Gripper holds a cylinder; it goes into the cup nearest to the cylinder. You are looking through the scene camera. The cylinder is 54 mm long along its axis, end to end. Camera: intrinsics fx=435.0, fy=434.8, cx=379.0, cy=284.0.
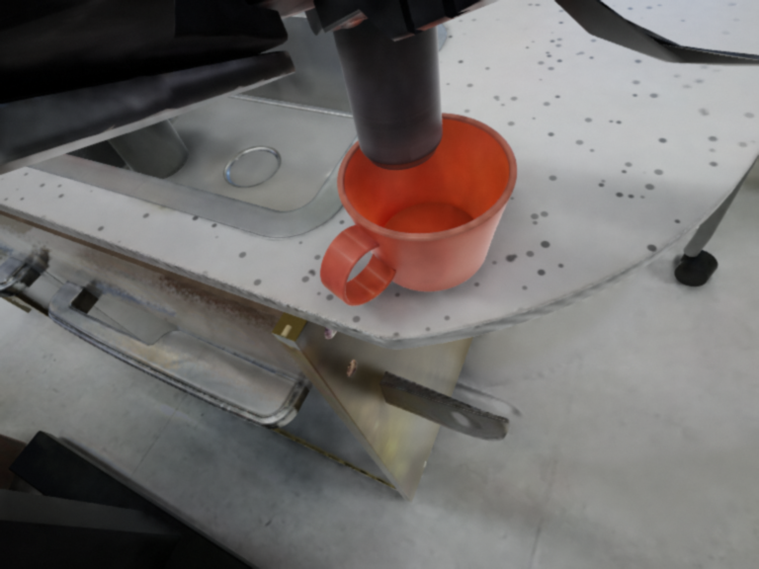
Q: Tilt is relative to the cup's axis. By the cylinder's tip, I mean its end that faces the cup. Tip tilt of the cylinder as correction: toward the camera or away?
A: As correction, the tip should be tilted 3° away from the camera.

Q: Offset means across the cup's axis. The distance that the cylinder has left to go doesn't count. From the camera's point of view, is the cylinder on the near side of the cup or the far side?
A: The far side.

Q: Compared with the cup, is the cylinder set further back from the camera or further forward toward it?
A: Further back

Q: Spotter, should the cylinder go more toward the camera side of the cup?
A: Yes

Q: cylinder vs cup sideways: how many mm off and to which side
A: 7 mm, left

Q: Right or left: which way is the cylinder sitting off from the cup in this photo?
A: left

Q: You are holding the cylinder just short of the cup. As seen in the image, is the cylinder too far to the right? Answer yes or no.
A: No
